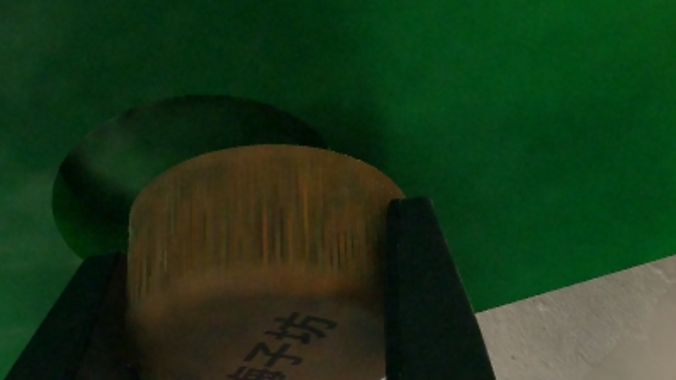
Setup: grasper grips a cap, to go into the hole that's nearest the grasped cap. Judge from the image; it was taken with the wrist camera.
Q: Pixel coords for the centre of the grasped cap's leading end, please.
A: (269,224)

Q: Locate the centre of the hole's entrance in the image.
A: (197,203)

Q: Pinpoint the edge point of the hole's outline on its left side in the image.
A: (54,220)

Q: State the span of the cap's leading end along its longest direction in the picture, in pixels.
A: 280

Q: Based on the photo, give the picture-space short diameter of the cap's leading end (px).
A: 146

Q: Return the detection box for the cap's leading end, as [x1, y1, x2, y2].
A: [129, 142, 409, 289]

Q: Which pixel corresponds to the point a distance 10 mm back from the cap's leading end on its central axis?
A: (270,306)

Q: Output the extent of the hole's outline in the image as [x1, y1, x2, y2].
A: [51, 95, 341, 292]

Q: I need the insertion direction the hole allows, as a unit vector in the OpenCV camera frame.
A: [-0.08, -0.74, 0.66]

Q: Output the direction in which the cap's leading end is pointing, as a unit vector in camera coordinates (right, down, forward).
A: [0.00, -0.85, 0.52]

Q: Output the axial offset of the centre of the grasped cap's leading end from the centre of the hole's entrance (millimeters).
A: 5

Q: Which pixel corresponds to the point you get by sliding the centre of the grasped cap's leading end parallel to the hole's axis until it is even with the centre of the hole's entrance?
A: (264,188)

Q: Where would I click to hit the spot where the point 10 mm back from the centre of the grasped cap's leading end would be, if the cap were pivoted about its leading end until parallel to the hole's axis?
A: (279,297)

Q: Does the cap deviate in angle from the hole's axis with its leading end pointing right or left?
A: right

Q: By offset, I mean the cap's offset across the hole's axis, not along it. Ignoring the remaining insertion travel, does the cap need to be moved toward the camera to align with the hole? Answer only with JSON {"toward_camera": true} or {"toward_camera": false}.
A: {"toward_camera": false}

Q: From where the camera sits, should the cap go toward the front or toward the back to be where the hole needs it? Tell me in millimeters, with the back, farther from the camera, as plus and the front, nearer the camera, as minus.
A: +1 mm

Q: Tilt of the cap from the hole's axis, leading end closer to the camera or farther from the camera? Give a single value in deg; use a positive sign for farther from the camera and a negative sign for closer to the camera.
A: -10

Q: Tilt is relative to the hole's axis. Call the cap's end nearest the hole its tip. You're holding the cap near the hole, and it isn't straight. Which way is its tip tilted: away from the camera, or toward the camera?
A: toward
